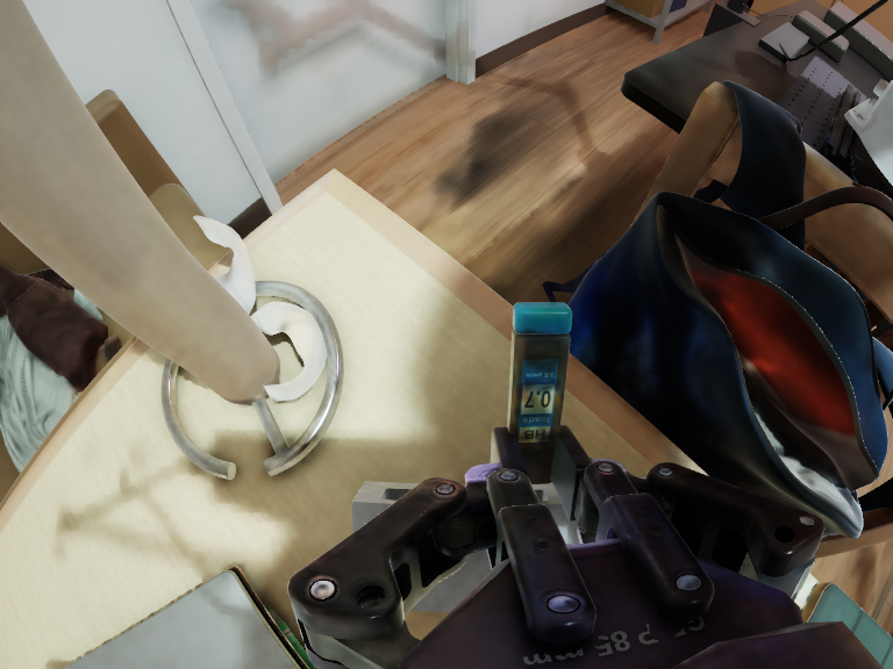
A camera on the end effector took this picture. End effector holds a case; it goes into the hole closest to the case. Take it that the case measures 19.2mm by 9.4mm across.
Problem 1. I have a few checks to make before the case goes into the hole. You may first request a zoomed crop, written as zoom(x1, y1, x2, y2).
zoom(410, 330, 640, 560)
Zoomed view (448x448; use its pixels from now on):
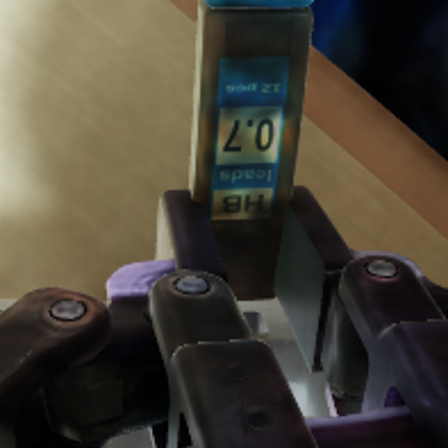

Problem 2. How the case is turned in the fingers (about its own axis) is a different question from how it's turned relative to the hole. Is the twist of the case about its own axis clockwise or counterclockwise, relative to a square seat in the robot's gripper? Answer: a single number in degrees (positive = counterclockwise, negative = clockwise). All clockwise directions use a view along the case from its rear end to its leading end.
-1

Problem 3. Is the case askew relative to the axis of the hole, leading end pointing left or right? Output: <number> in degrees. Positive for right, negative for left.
-2

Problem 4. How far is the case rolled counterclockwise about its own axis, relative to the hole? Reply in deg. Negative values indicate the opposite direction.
1

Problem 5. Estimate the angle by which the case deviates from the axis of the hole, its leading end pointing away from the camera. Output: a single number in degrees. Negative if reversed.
21

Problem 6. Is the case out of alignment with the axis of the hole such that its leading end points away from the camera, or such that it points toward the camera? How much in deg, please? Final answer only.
Away, 21°

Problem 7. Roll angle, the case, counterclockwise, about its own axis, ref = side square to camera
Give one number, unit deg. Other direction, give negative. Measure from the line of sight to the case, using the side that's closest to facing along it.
12

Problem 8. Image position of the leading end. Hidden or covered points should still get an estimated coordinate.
[229, 290]

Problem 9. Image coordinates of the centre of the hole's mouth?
[211, 323]

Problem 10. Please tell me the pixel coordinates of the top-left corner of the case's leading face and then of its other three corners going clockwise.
[181, 277], [269, 273], [277, 302], [185, 306]

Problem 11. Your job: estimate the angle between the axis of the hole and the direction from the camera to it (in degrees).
68°

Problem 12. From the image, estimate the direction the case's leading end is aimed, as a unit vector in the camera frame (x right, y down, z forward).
[0.02, 0.93, 0.38]

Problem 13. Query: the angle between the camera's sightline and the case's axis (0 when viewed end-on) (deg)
49°

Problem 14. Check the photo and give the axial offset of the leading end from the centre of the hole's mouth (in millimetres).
7.6 mm

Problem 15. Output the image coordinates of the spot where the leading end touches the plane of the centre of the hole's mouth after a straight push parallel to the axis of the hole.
[227, 323]

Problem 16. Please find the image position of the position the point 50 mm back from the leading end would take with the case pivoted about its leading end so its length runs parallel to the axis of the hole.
[238, 54]
